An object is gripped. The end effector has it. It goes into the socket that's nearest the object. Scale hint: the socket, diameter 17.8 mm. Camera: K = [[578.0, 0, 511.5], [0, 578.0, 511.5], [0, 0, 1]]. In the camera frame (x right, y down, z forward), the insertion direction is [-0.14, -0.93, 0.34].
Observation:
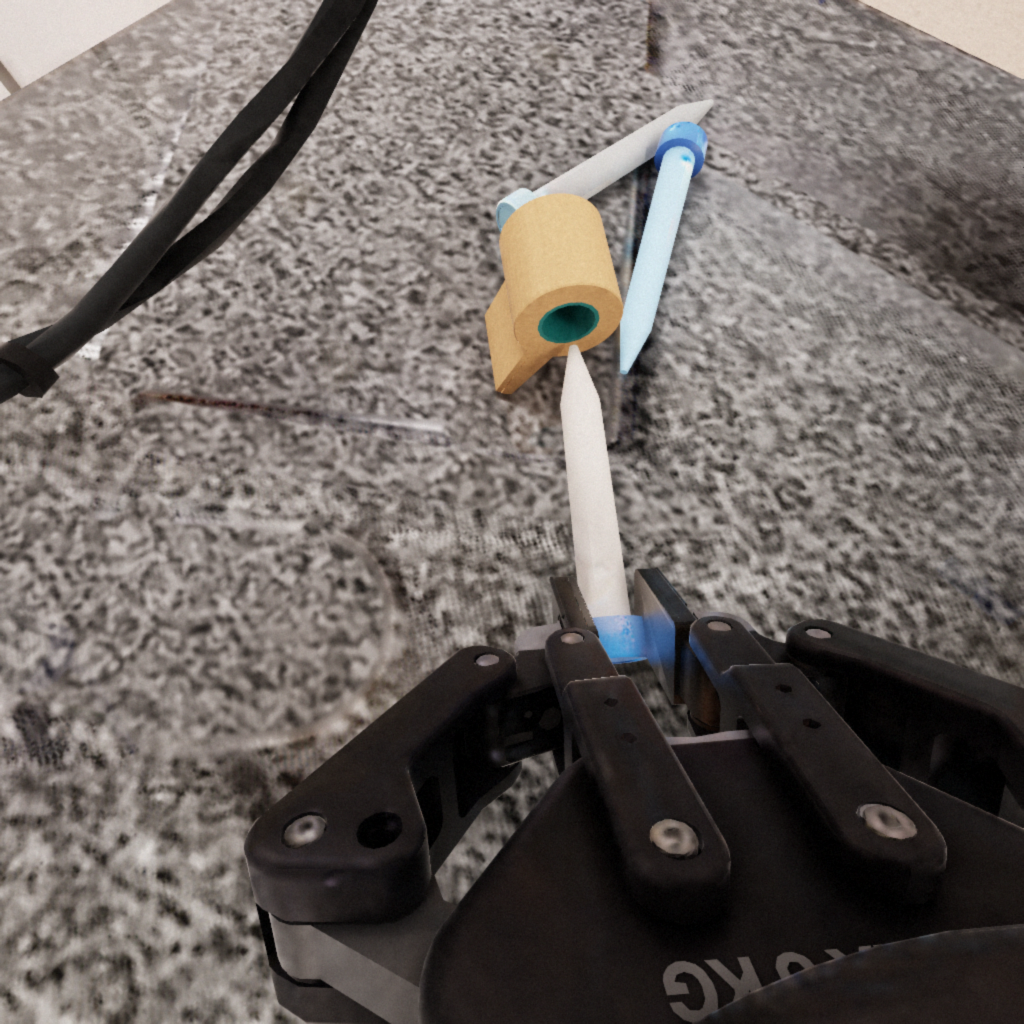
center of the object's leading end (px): [573, 347]
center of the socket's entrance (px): [568, 323]
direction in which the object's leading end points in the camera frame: [-0.06, -0.94, 0.34]
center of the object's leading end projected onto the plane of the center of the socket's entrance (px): [571, 338]

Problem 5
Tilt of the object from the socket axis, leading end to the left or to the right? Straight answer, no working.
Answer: right

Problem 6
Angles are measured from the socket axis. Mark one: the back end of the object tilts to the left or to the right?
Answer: left

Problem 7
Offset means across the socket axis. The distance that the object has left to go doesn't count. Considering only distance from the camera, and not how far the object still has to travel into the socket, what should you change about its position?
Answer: Move it closer to the camera

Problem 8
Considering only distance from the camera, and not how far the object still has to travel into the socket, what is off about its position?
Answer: It is too far from the camera

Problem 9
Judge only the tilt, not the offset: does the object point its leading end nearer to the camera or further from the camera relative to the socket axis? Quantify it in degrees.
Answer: further, 1°
